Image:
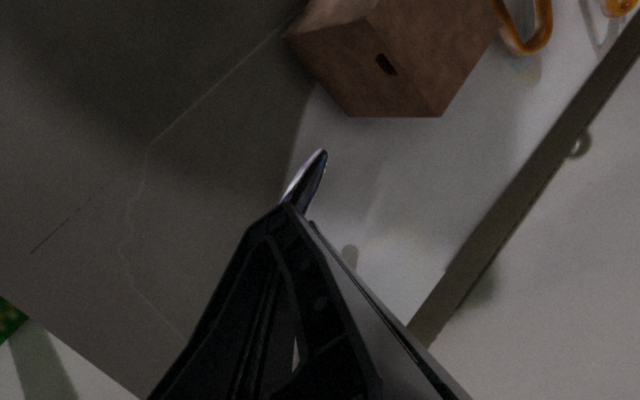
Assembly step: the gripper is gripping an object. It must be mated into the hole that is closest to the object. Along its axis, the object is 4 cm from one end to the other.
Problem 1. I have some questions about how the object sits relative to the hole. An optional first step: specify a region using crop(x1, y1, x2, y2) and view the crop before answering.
crop(220, 0, 470, 250)
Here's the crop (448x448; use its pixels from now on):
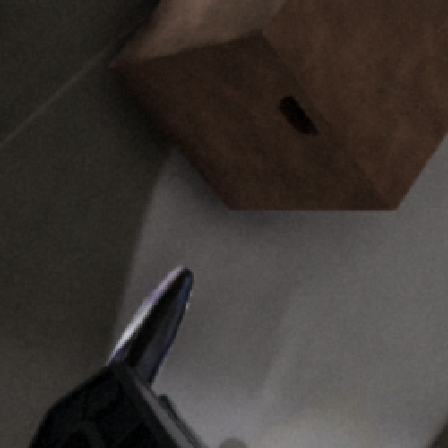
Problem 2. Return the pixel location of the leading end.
[181, 270]
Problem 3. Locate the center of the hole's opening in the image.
[296, 116]
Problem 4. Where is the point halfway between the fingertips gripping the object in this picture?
[114, 411]
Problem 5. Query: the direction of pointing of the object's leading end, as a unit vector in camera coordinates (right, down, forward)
[0.41, -0.80, 0.43]
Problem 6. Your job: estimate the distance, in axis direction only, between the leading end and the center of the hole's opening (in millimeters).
34 mm
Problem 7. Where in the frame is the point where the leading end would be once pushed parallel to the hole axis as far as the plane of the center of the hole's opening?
[298, 110]
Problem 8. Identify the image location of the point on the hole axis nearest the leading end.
[180, 274]
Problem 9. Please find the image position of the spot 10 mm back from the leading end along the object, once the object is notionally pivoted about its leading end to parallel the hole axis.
[144, 321]
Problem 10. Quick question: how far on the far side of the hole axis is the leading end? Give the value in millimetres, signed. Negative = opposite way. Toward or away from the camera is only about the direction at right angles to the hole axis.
-2
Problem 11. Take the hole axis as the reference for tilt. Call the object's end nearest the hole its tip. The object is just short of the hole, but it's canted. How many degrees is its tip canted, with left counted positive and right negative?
+7°
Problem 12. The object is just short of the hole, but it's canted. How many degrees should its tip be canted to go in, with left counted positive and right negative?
-7°
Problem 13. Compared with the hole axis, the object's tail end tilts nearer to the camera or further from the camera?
Nearer
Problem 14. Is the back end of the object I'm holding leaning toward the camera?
Yes.
